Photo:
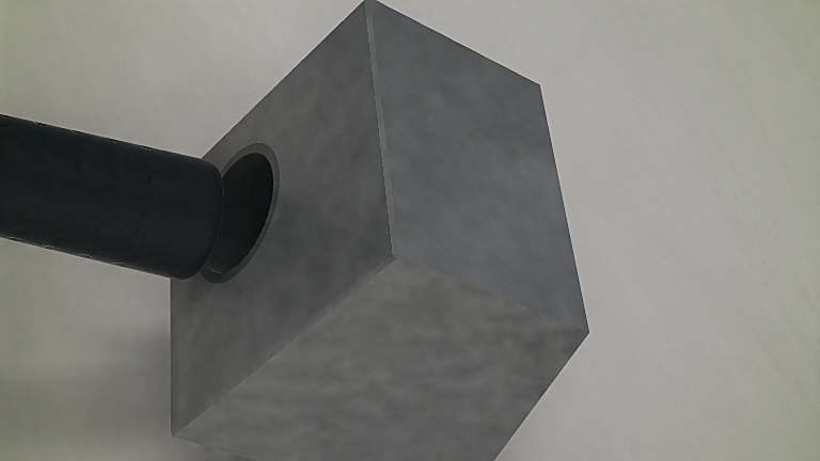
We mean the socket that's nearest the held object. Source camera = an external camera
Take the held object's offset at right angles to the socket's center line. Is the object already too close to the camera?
No
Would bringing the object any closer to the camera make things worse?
No
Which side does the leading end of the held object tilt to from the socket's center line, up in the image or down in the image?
up
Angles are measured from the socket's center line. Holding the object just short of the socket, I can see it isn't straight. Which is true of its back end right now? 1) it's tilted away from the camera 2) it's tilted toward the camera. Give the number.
1
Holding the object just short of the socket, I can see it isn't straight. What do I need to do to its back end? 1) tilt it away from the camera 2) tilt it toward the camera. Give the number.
2
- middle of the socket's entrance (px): [236, 212]
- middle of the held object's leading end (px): [202, 222]
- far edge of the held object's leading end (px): [183, 213]
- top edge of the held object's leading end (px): [217, 163]
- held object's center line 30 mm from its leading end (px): [42, 185]
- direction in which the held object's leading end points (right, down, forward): [0.86, 0.21, 0.46]
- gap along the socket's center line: 5 mm
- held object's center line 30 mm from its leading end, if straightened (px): [54, 166]
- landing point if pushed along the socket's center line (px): [225, 231]
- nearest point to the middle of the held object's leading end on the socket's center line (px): [213, 203]
